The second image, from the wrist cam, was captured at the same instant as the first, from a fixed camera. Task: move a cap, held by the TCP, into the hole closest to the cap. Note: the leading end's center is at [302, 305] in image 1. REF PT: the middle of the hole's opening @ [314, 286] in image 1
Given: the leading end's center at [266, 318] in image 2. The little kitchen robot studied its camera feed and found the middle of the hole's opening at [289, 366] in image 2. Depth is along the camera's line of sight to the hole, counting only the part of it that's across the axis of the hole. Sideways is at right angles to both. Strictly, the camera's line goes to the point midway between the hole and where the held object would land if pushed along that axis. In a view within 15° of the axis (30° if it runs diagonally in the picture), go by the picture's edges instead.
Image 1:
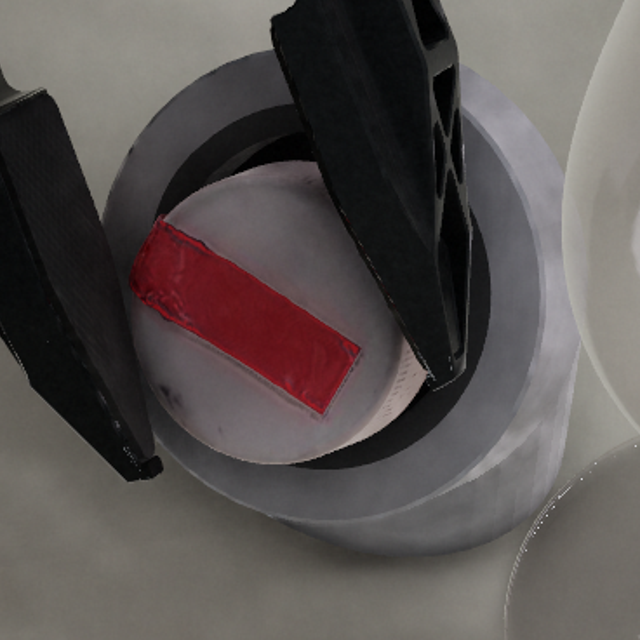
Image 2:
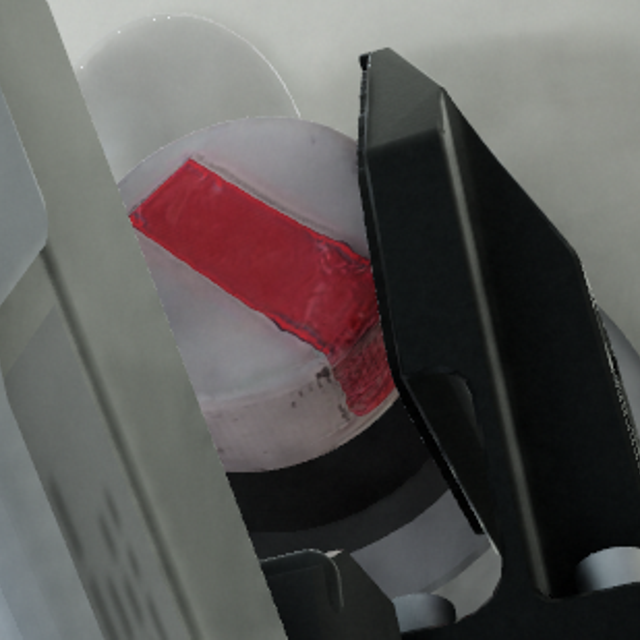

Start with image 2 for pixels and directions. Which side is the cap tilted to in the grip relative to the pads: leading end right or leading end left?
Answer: Left
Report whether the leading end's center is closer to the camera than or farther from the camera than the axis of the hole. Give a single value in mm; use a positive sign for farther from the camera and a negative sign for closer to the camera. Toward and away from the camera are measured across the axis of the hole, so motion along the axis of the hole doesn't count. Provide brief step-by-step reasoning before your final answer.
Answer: Image 2: leading end at [266, 318], hole at [289, 366]
Image 1: leading end at [302, 305], hole at [314, 286]
Let g be the gap along the axis, d the offset away from image 2's camera, and s the offset to the right in image 2
s ≈ 0.1 mm
In image 2 it looks 6.0 mm out along the axis: 0.56 g + 0.83 d = 6.0
In image 1 it looks 2.0 mm across the axis (down is positive): 0.95 d + 0.3 s = 2.0
Solving: g = 7.6 mm, d = 2.1 mm
Final answer: 2.1
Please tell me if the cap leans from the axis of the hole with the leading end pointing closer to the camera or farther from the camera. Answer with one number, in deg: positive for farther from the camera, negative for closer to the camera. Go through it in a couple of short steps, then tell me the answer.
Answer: Leading end at [266, 318]
10 mm back along its center line: [241, 269]
If it were straight, that would be at [241, 271]
The difference has a component of 1.3 px farther from the camera
At about 7.09 px/mm, that's 1.3 / 7.09 = 0.2 mm
Its rear end leans asin(0.2 / 10) = 1° that way, so its leading end points closer to the camera
Final answer: -1
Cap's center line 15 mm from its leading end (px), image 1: [261, 321]
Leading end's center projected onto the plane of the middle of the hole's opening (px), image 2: [284, 353]
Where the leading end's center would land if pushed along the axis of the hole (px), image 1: [322, 299]
